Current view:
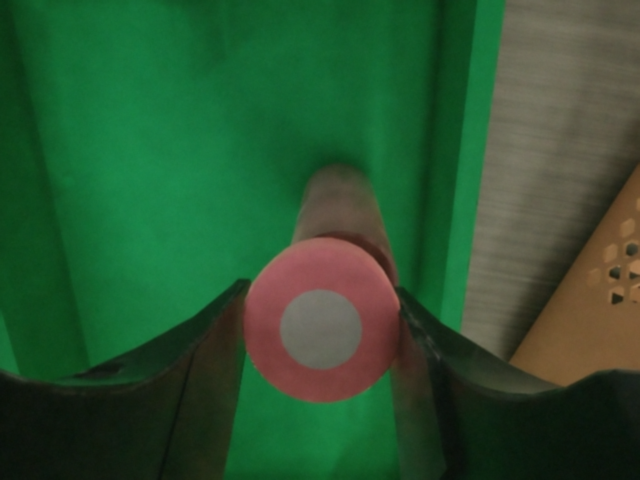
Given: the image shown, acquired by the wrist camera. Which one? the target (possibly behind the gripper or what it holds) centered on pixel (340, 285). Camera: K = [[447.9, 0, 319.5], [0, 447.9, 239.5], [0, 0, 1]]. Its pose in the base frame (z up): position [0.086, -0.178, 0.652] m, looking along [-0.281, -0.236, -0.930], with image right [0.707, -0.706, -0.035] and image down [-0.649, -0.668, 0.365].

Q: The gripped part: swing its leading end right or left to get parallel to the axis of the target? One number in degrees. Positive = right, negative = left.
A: -1

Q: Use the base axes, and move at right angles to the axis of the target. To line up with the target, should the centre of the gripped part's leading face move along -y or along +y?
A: -y

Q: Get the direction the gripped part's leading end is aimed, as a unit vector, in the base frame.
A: [-0.18, -0.19, -0.96]

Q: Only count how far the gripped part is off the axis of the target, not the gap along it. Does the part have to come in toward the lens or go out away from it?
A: out

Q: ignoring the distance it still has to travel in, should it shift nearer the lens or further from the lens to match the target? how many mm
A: further from the lens, 0.6 mm

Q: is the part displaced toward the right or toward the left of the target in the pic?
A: toward the left

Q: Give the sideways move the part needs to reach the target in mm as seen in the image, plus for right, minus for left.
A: +5.5 mm

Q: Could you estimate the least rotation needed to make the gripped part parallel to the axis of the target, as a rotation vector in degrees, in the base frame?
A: [11, -11, 0]

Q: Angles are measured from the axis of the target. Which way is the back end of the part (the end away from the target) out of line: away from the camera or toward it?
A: Toward it

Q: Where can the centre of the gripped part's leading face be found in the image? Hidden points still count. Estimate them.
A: (323, 306)

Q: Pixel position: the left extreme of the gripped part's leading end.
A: (255, 304)

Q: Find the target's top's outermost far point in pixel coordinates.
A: (339, 335)

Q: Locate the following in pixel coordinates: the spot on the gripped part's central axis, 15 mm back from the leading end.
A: (322, 319)

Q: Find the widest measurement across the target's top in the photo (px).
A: 117

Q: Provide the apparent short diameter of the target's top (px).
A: 104

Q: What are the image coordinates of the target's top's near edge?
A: (341, 230)

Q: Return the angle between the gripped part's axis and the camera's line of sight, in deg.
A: 15

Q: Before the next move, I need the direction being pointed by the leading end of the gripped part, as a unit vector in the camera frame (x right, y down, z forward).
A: [0.04, -0.10, 0.99]

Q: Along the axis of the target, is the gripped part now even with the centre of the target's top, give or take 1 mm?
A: no

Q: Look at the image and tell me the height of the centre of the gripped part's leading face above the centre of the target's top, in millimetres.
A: 16.0

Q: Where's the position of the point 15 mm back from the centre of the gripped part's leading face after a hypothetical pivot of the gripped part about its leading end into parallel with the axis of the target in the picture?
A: (322, 332)

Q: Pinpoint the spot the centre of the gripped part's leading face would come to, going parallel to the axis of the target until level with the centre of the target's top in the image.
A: (325, 283)
